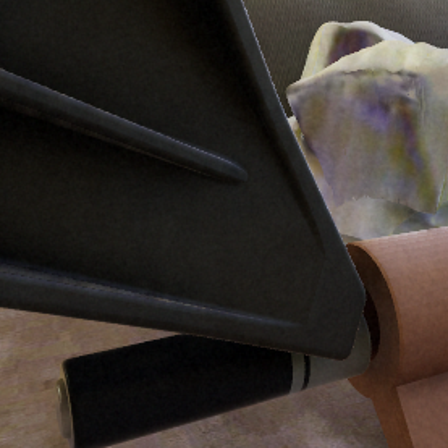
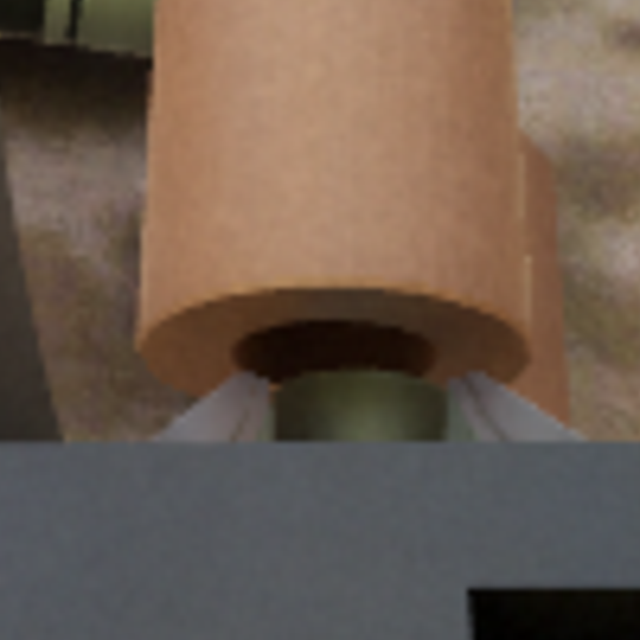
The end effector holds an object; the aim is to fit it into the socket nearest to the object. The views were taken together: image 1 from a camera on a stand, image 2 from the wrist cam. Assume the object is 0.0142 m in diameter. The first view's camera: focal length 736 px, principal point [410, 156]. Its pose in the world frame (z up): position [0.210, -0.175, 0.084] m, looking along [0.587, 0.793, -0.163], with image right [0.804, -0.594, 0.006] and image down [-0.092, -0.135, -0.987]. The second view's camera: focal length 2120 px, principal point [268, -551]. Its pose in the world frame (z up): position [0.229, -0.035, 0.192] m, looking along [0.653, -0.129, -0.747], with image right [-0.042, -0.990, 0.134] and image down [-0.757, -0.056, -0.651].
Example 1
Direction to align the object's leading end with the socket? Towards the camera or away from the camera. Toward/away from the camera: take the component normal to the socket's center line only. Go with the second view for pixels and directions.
towards

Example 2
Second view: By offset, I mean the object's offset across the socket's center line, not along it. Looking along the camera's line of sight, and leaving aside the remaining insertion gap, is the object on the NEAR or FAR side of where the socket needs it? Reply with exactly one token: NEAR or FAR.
FAR
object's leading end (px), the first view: [358, 334]
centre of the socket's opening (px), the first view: [359, 320]
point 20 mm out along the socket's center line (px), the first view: [257, 344]
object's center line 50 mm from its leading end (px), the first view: [63, 409]
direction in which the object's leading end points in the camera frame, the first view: [0.84, -0.09, 0.54]
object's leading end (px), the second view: [359, 382]
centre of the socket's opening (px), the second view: [334, 356]
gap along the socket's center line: 1.2 mm
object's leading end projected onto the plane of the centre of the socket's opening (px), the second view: [359, 365]
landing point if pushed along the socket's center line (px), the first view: [364, 332]

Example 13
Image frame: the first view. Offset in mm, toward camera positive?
1.2 mm

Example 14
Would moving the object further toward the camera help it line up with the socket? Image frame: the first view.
No

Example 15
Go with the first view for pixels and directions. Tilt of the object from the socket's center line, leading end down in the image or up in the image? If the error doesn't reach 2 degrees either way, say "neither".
neither
